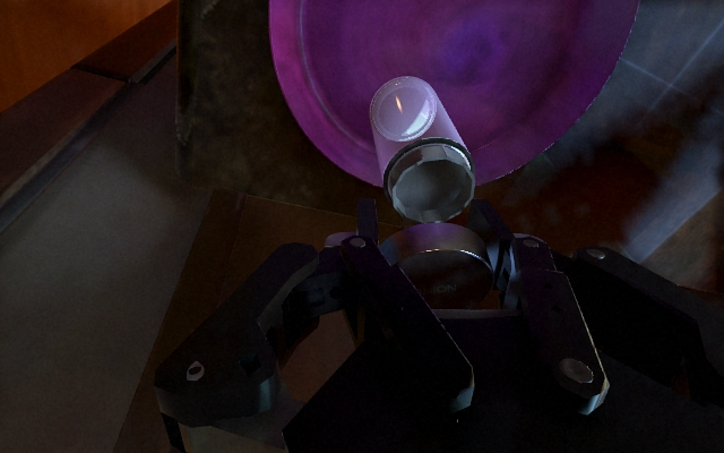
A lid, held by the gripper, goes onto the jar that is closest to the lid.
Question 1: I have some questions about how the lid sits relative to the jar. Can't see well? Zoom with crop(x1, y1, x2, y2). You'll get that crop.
crop(290, 150, 530, 390)
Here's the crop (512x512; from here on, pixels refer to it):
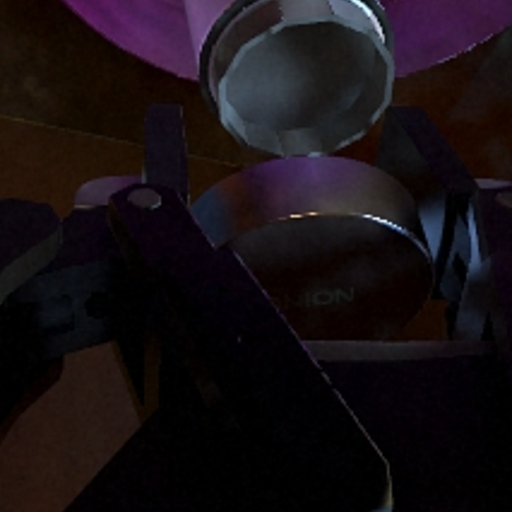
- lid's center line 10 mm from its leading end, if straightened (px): (307, 282)

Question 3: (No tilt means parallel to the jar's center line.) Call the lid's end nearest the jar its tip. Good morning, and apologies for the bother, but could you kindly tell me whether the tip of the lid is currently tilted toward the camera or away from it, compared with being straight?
Toward

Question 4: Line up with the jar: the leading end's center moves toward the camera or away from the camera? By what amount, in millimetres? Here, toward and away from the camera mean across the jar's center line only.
toward, 2.9 mm

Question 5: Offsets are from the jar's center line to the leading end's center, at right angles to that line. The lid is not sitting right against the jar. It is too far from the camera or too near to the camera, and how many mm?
Too far from the camera, by 2.9 mm.

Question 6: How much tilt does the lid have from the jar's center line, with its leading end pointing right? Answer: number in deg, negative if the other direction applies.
4
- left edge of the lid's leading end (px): (181, 266)
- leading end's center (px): (295, 240)

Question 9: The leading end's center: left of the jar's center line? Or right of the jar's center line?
left

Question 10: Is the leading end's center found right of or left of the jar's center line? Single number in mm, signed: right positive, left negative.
-10.6
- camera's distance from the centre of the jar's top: 17.4 cm
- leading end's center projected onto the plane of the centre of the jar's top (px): (261, 118)
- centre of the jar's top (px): (306, 92)
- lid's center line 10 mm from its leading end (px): (304, 285)
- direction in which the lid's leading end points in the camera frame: [-0.02, -0.71, 0.70]
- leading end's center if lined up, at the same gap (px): (350, 212)
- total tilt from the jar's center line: 6°
